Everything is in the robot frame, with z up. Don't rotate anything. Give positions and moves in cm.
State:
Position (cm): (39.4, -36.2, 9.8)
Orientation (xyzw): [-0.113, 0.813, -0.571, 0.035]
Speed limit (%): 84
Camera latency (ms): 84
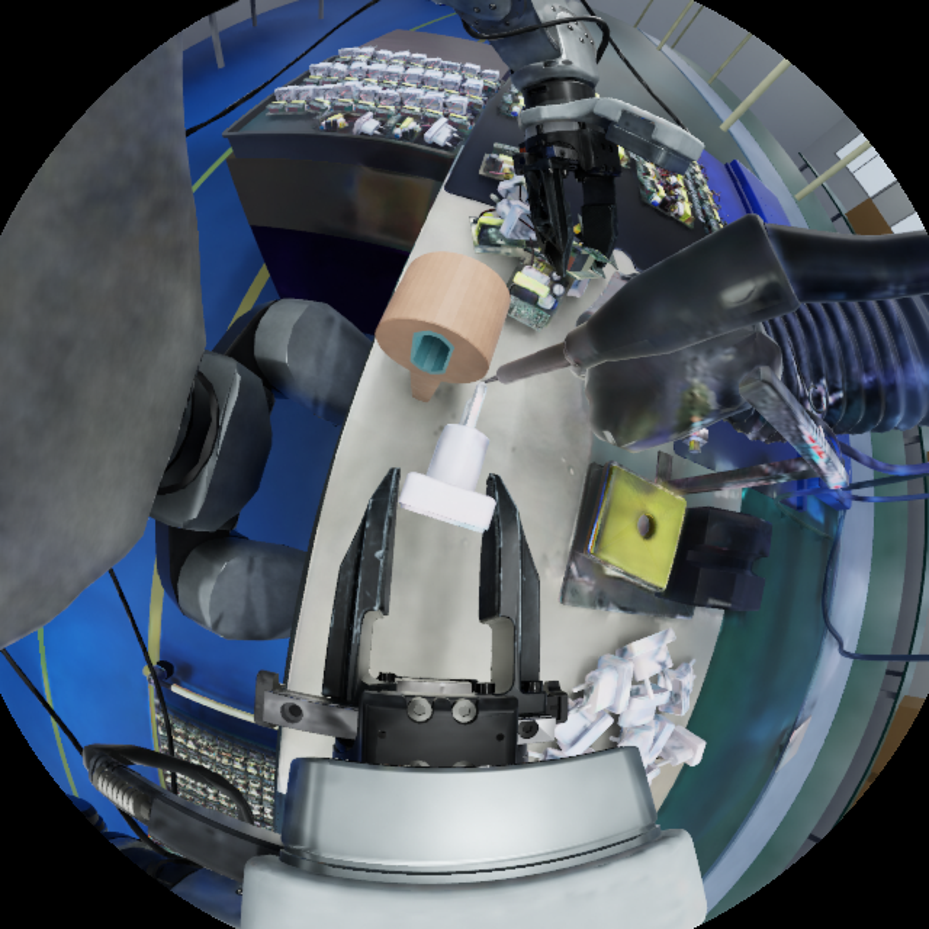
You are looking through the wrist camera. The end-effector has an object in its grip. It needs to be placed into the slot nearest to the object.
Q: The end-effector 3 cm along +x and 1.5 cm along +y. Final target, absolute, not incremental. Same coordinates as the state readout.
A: (42.4, -34.7, 9.8)
